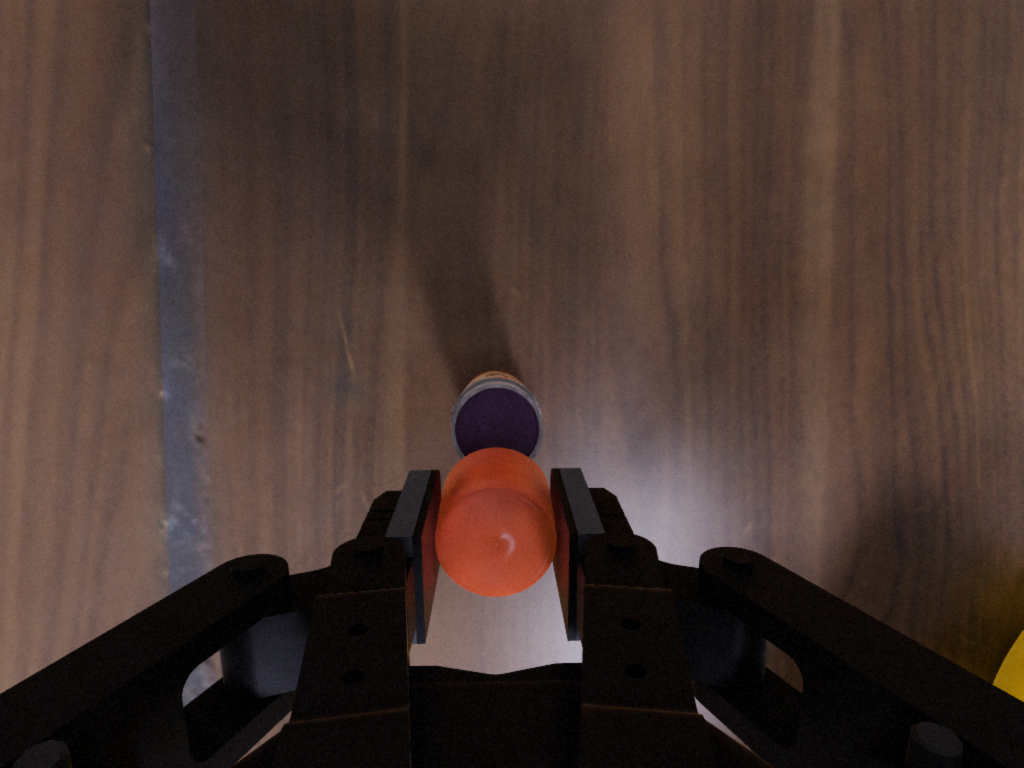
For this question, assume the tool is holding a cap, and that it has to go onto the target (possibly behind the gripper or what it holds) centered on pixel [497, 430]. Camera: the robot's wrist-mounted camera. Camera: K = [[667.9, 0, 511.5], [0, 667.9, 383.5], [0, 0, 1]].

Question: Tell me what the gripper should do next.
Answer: Tilt the cap's tail end 10° toward the top of the picture, pivoting on its leading end. Shift the cap 15.8 mm toward the top of the picture. Then guide it straight on.
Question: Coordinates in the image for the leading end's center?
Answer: (496, 499)
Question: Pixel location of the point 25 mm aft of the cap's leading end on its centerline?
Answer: (495, 544)
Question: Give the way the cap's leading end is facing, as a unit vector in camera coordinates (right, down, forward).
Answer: [-0.02, -0.22, 0.98]
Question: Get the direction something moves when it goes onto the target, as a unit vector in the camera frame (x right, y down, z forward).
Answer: [-0.03, -0.05, 1.00]
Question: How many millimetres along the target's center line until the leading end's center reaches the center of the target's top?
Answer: Can't tell exactly from nearly end-on: about 0 to 15 mm. A look from the side would settle it.
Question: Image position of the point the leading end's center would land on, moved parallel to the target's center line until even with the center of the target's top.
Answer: (496, 489)
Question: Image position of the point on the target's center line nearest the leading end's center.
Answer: (497, 436)
